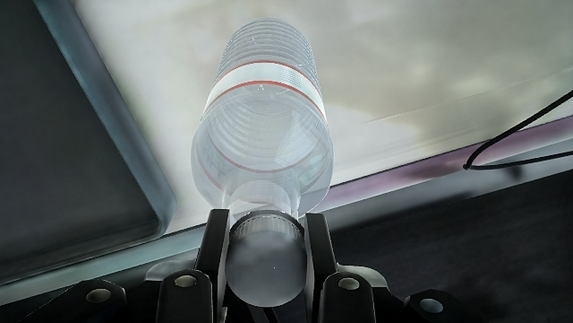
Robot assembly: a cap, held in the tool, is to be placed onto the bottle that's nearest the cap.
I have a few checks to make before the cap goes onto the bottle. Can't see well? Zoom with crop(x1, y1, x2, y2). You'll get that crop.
crop(200, 163, 360, 323)
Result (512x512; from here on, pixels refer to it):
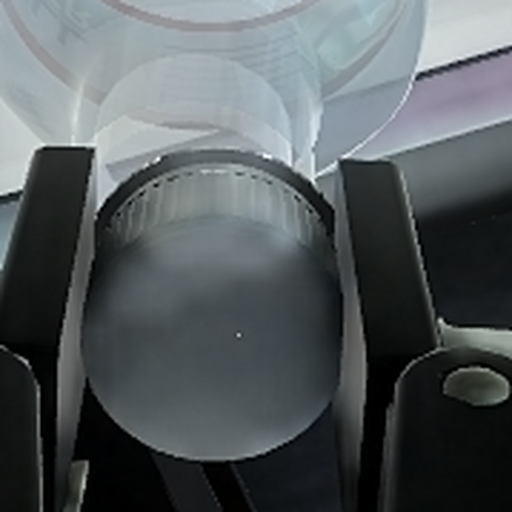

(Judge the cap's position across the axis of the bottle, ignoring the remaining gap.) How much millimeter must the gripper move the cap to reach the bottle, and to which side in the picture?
3.1 mm to the left

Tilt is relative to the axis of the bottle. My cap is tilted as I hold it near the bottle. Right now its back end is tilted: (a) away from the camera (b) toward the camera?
b

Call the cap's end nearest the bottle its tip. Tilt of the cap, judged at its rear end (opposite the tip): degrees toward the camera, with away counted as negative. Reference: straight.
13.0°

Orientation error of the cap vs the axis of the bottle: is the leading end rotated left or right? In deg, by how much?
0.3 deg left

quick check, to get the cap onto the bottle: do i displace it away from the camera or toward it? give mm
toward the camera, 2.2 mm

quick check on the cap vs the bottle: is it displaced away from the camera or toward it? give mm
away from the camera, 2.2 mm

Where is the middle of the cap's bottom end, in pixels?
[216, 268]

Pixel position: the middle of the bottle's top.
[189, 209]

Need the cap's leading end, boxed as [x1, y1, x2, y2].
[83, 143, 349, 388]

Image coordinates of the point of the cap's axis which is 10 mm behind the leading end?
[215, 313]

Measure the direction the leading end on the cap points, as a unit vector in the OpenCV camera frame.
[-0.03, -0.27, 0.96]

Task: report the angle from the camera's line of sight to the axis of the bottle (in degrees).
36.3

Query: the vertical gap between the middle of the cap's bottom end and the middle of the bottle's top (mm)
6.9

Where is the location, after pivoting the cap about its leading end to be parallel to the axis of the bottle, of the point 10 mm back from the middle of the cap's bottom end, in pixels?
[214, 333]

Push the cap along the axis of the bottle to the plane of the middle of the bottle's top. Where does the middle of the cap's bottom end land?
[217, 227]
